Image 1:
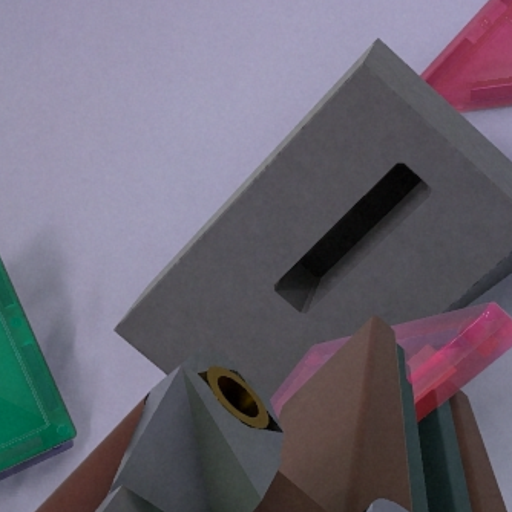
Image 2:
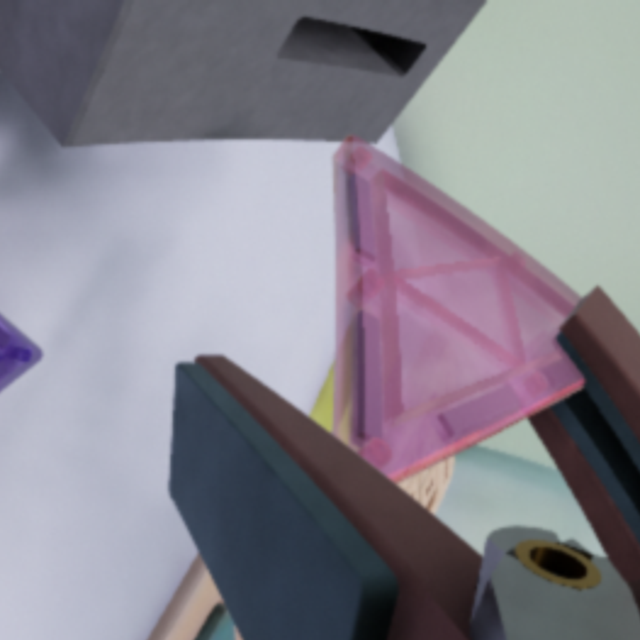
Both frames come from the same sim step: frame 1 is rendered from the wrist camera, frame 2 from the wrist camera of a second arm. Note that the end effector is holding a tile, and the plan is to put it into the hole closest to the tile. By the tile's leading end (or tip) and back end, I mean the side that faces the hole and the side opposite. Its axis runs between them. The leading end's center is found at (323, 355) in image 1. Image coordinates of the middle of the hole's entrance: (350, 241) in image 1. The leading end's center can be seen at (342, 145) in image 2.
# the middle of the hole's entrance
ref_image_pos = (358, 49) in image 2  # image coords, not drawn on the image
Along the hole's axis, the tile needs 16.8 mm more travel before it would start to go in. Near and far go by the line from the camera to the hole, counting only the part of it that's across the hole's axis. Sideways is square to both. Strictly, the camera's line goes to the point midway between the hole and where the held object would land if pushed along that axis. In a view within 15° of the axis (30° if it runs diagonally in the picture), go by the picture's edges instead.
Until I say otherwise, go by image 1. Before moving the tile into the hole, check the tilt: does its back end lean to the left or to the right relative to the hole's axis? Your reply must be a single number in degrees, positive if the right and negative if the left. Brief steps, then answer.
Leading end at (323, 355)
10 mm back along its center line: (314, 381)
If it were straight, that would be at (314, 381)
The difference has a component of 0.5 px to the left
At about 5.35 px/mm, that's 0.5 / 5.35 = 0.1 mm
Its back end leans asin(0.1 / 10) = 1° that way, so its leading end points to the right
So: -1
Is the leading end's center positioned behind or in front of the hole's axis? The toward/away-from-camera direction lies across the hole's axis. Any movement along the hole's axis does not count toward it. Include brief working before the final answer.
Image 1: leading end at (323, 355), hole at (350, 241)
Image 2: leading end at (342, 145), hole at (358, 49)
Let g be the gap along the axis, d the offset away from image 1's camera, and s the offset to the right in image 1
s ≈ 2.8 mm
In image 1 it looks 22.8 mm out along the axis: 0.42 g + 0.91 d - 0.02 s = 22.8
In image 2 it looks 9.4 mm out along the axis: 0.87 g - 0.36 d + 0.35 s = 9.4
Solving: g = 16.9 mm, d = 17.3 mm
So: Behind
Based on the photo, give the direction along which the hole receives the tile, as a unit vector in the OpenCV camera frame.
[0.17, -0.37, 0.92]
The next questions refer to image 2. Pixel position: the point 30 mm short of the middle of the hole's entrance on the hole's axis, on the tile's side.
(468, 165)
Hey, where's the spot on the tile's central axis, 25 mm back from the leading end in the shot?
(437, 258)
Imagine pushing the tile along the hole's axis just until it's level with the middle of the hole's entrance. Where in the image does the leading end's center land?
(282, 81)
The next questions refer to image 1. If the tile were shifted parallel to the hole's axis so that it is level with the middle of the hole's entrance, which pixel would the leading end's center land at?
(337, 315)
